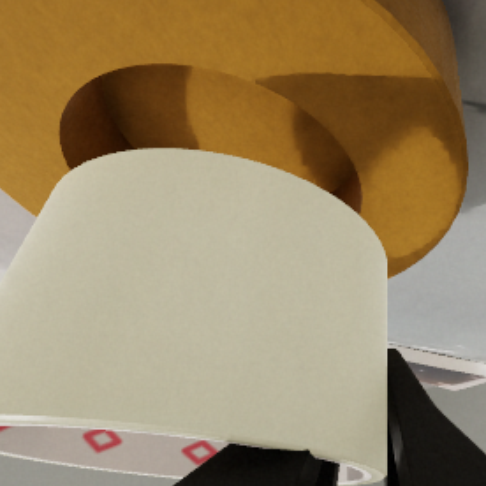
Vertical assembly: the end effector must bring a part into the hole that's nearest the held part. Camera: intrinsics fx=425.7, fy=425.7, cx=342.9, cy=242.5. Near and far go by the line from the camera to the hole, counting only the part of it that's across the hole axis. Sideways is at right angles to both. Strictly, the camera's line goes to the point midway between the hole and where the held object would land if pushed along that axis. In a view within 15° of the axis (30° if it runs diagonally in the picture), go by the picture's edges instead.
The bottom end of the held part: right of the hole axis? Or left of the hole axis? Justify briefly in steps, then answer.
Leading end at (228, 264), hole at (219, 193)
Gap along the axis ≈ 24.8 mm
Pushed straight in, it lands at (246, 193)
Its miss has a component of 26.8 px right
Scale that way ≈ 3.44 px/mm
Offset = 26.8 / 3.44 = 7.8 mm
=> Right

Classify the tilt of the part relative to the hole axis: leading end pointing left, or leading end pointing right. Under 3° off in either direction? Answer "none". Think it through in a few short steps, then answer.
Leading end at (228, 264)
30 mm back along its center line: (200, 376)
If it were straight, that would be at (199, 376)
The difference has a component of 1.7 px right
At about 4.5 px/mm, that's 1.7 / 4.5 = 0.4 mm
Its tail end leans asin(0.4 / 30) = 1° that way, so its leading end points left
=> none

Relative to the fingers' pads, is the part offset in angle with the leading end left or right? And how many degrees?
0°

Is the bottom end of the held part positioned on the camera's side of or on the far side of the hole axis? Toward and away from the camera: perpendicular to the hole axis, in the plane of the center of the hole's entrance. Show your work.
Leading end at (228, 264), hole at (219, 193)
Gap along the axis ≈ 24.8 mm
Pushed straight in, it lands at (246, 193)
Its miss has a component of 7.7 px towards the camera
Scale that way ≈ 2.01 px/mm
Offset = 7.7 / 2.01 = 3.8 mm
=> Camera's side
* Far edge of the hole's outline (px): (203, 259)
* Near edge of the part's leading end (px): (264, 162)
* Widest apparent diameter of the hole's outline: 314 px
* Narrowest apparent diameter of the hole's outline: 184 px
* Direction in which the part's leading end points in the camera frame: [0.06, -0.83, 0.55]
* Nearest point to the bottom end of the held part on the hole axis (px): (197, 263)
